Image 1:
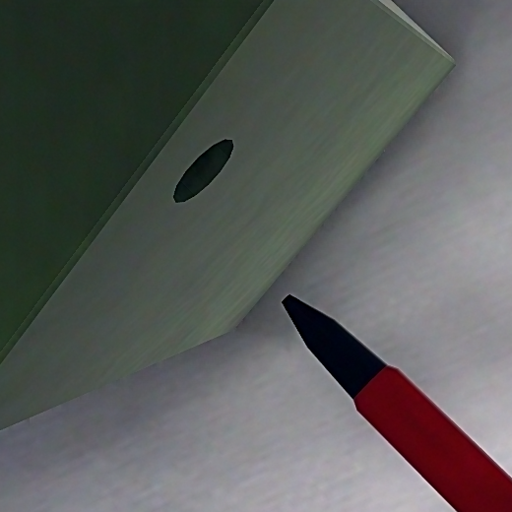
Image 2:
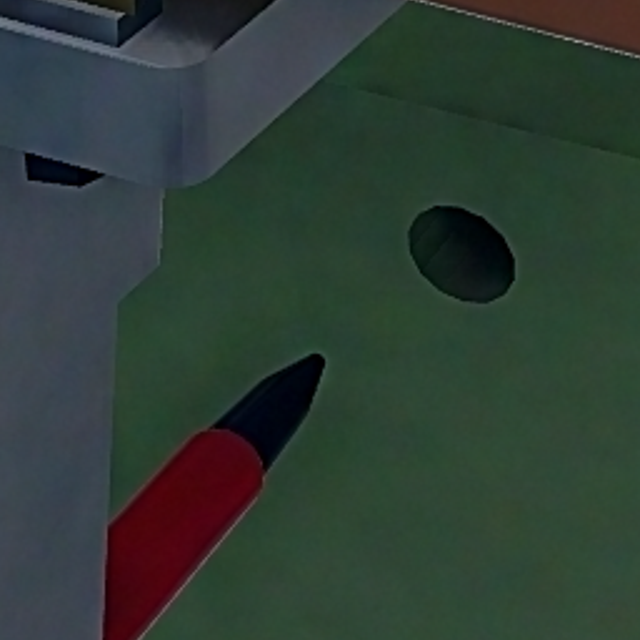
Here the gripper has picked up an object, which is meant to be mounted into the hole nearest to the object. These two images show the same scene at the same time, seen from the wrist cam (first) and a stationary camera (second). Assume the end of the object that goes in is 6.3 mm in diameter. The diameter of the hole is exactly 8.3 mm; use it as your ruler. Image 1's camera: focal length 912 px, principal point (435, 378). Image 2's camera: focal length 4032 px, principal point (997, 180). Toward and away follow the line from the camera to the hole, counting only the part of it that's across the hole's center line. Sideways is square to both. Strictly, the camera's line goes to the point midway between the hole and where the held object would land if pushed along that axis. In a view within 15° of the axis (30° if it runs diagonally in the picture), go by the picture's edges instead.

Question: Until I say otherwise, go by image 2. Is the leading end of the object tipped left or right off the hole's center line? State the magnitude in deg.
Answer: 2 degrees right

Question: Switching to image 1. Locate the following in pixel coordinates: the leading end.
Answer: (285, 298)

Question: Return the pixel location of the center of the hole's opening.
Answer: (203, 171)

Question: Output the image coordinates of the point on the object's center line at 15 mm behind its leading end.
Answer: (391, 403)

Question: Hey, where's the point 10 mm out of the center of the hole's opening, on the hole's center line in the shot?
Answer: (278, 240)

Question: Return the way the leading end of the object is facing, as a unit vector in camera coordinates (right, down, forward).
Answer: [-0.71, -0.70, 0.00]

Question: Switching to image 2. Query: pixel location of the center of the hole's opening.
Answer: (461, 254)

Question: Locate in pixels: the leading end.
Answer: (317, 360)

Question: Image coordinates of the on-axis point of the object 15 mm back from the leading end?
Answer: (206, 486)

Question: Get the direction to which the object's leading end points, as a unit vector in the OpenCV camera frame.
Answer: [0.35, -0.51, 0.79]

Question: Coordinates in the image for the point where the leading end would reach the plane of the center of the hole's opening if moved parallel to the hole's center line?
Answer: (410, 243)

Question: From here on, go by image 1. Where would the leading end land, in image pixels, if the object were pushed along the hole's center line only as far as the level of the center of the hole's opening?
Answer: (181, 201)

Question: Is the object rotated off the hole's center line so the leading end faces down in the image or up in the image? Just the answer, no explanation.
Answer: Up

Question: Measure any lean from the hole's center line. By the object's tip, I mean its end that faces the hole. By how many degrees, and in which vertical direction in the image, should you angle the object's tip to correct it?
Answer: 2° down
